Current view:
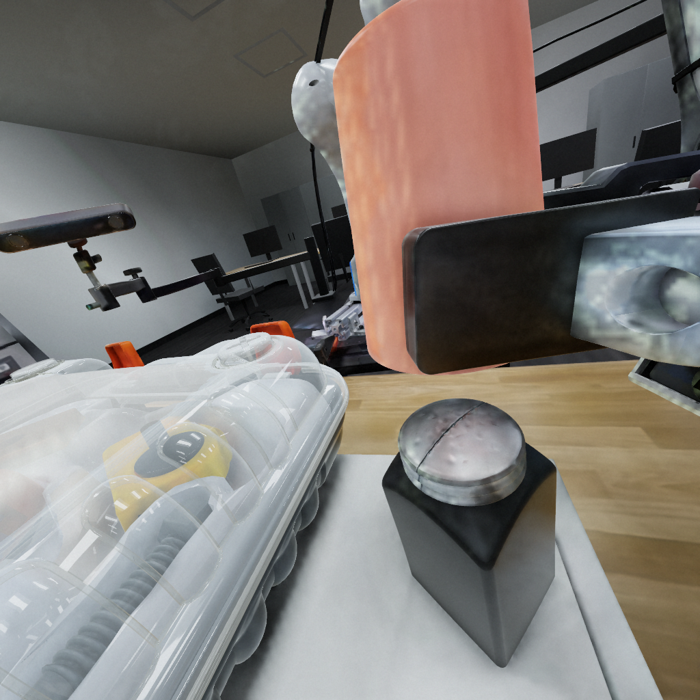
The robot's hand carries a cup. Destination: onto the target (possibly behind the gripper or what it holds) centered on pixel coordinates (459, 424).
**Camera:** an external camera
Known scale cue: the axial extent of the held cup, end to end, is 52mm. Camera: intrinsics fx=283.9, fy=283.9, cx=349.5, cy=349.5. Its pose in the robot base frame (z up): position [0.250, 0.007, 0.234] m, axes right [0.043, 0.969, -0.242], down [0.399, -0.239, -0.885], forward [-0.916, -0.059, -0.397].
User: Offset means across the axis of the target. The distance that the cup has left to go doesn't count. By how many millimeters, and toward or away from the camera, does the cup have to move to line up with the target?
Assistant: 5.4 mm toward the camera.
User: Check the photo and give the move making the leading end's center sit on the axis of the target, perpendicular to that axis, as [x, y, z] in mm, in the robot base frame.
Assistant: [5.1, -1.9, 0.0]
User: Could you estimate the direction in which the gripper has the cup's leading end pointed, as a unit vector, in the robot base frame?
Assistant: [-0.02, 0.00, -1.00]
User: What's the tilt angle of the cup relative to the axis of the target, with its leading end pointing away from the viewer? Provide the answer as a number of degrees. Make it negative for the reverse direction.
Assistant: 1
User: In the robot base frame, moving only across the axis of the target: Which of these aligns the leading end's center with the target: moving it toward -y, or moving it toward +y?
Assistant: -y
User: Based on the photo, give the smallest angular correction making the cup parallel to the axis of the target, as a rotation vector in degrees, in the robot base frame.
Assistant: [0, -1, 0]
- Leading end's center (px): [450, 331]
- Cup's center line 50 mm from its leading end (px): [420, 60]
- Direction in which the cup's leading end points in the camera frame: [0.25, 0.87, 0.42]
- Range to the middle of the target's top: 8.1 cm
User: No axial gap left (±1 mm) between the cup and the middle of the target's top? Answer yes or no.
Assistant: No
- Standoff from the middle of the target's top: 23.9 mm
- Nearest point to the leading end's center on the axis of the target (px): [450, 340]
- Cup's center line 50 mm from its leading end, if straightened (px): [420, 63]
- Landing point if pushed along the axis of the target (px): [459, 410]
